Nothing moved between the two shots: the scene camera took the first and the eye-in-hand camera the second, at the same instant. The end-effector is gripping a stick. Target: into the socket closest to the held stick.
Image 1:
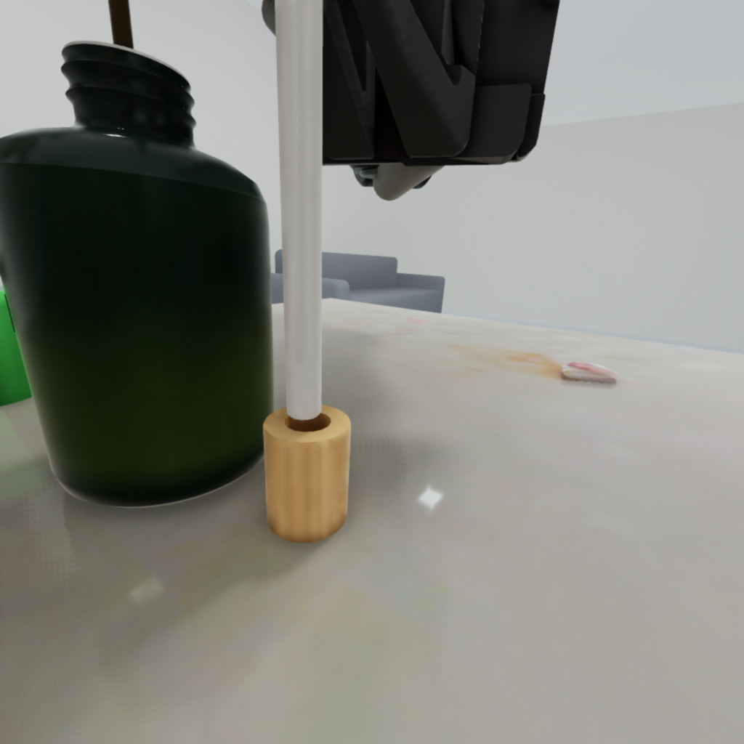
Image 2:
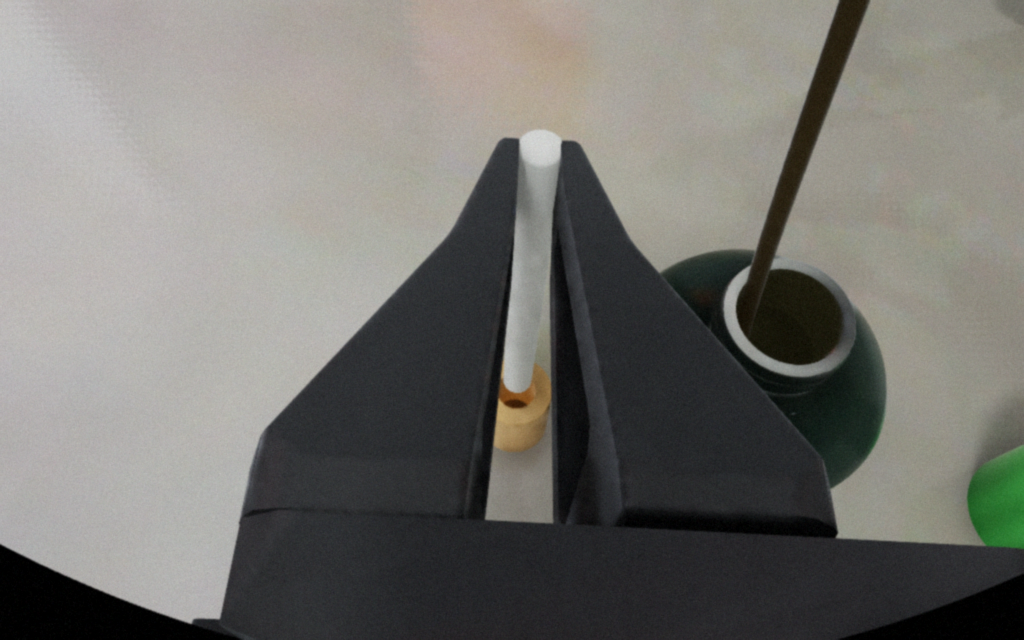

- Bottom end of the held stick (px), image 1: (304, 413)
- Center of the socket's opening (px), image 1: (308, 421)
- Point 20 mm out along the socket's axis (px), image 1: (308, 340)
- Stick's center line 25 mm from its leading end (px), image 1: (302, 306)
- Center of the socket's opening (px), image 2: (516, 390)
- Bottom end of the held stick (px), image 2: (517, 380)
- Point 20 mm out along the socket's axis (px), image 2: (518, 362)
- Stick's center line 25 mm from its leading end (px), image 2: (520, 344)
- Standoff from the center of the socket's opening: 2.7 mm
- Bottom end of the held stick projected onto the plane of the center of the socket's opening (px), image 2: (516, 384)
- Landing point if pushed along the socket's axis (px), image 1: (304, 424)
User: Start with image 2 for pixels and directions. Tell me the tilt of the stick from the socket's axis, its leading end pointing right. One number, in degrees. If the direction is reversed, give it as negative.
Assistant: -1
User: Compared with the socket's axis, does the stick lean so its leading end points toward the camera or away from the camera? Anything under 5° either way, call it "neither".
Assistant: neither
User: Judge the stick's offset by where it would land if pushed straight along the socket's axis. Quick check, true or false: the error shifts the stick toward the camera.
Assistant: False
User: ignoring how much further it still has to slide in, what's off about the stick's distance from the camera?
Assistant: it's too far
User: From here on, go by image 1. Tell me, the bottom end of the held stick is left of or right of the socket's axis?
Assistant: Left
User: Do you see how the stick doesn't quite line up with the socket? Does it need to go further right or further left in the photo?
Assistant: It needs to go further right.
